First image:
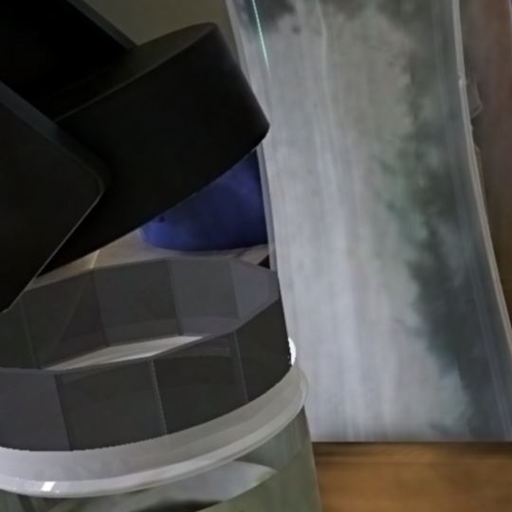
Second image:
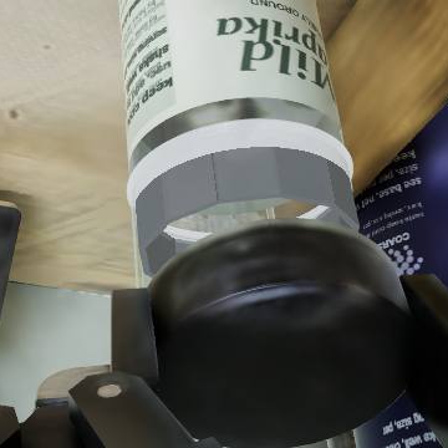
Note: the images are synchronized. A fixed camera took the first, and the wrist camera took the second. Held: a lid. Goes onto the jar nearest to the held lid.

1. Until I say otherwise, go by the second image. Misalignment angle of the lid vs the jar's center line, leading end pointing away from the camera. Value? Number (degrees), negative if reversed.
18
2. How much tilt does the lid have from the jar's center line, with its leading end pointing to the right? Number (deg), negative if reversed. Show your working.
Leading end at (268, 311)
10 mm back along its center line: (277, 351)
If it were straight, that would be at (275, 359)
The difference has a component of 2.6 px to the right
At about 5.28 px/mm, that's 2.6 / 5.28 = 0.5 mm
Its back end leans asin(0.5 / 10) = 3° that way, so its leading end points to the left
=> -3
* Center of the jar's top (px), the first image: (118, 309)
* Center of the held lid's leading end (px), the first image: (101, 209)
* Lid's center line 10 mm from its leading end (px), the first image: (64, 144)
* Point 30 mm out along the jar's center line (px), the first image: (74, 95)
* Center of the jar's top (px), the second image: (247, 250)
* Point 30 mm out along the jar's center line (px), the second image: (267, 391)
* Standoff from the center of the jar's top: 13.8 mm
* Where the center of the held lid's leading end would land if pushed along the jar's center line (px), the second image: (259, 250)
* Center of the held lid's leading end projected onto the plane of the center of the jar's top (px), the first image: (120, 303)
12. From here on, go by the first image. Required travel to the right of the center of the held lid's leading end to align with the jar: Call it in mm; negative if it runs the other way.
-0.5
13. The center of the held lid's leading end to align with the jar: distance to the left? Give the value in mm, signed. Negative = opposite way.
0.5
